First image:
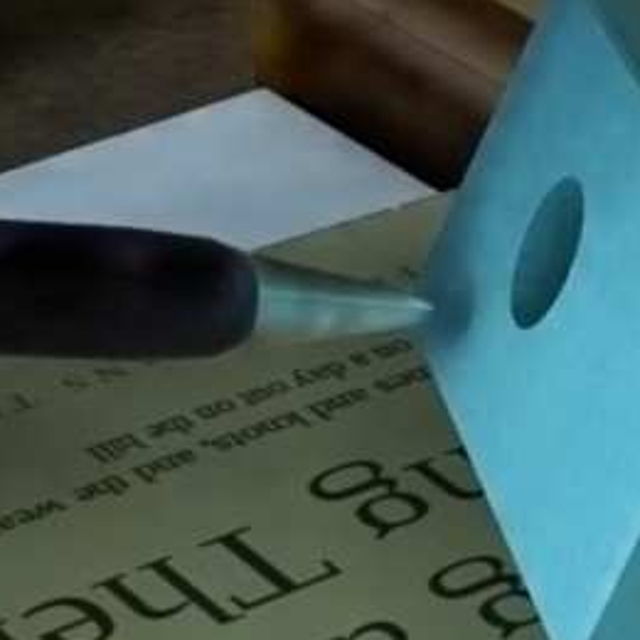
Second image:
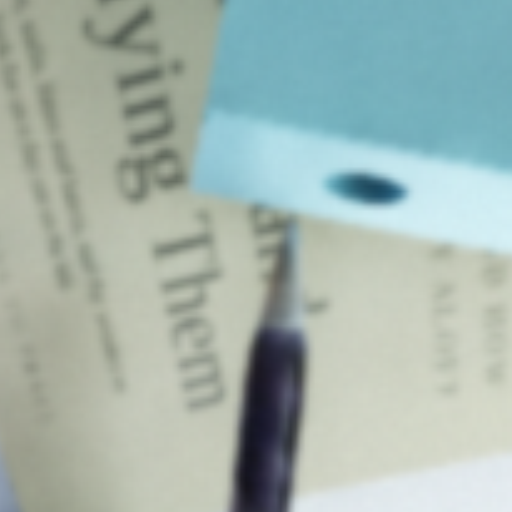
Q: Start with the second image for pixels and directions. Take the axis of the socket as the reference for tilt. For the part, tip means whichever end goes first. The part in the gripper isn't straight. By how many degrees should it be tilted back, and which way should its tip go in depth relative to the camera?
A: 14°, tip away from the camera
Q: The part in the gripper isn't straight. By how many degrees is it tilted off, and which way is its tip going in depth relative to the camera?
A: 14°, tip toward the camera
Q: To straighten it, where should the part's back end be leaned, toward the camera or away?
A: It should be leaned toward the camera.
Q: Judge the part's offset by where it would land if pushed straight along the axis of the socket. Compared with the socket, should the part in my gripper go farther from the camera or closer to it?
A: It should go closer to the camera.
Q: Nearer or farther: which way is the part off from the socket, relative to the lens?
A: Farther
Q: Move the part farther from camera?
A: No
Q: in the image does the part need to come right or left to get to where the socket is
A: right
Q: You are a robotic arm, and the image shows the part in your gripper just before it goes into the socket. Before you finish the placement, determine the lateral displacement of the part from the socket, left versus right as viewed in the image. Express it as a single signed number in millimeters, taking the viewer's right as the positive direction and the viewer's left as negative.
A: -9.0 mm
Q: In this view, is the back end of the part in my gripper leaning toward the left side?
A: No
